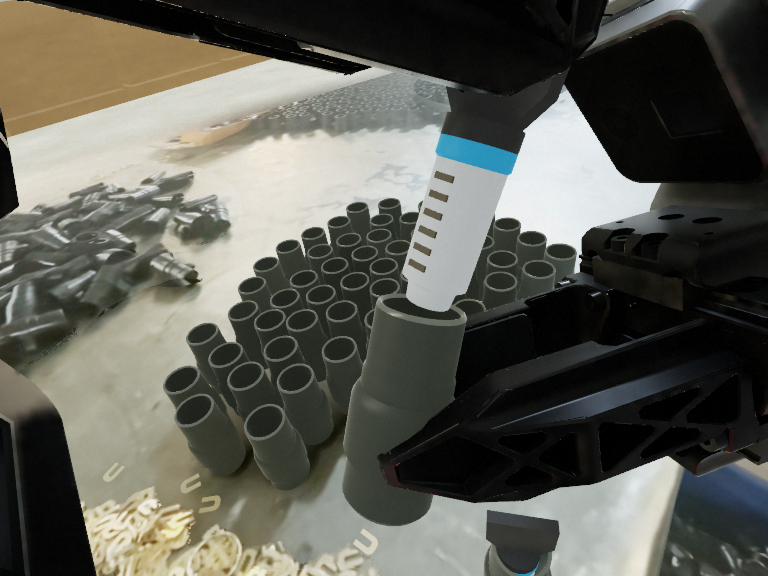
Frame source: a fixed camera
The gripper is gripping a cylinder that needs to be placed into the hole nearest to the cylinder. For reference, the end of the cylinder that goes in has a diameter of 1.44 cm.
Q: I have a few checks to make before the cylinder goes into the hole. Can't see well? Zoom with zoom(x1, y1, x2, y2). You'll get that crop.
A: zoom(290, 20, 610, 340)
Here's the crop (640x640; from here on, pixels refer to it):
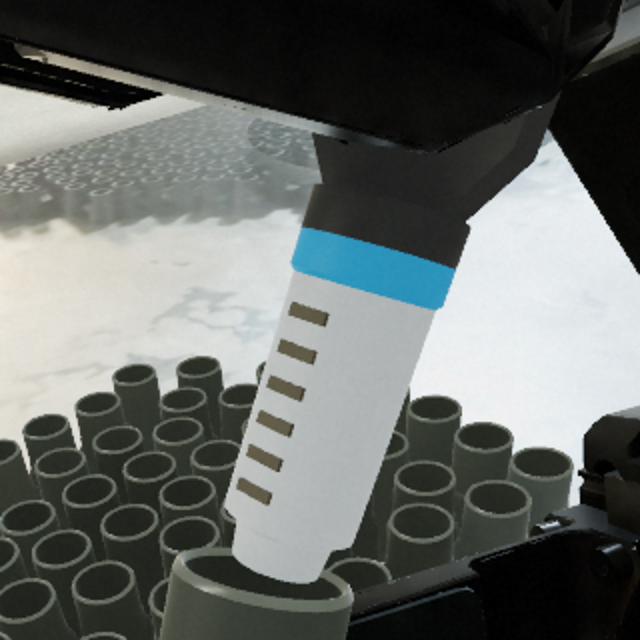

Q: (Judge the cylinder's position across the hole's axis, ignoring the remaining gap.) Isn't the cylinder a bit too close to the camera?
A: Yes

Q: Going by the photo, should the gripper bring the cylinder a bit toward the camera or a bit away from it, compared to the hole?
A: A bit away from the camera, 2 mm.

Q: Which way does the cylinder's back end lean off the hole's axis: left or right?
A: right

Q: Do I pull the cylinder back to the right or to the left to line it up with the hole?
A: left

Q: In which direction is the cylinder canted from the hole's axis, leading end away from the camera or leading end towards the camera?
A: away

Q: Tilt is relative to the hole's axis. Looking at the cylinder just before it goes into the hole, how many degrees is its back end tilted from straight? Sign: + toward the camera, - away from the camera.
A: +6°
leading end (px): (275, 562)
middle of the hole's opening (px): (263, 572)
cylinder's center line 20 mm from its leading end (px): (332, 388)
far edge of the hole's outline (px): (267, 554)
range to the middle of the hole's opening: 9.5 cm
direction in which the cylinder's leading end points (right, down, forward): [-0.26, 0.91, 0.33]
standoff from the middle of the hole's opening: 2 mm
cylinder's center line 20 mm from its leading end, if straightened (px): (309, 381)
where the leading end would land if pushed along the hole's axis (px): (272, 579)
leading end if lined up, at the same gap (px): (266, 556)
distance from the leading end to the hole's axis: 3 mm
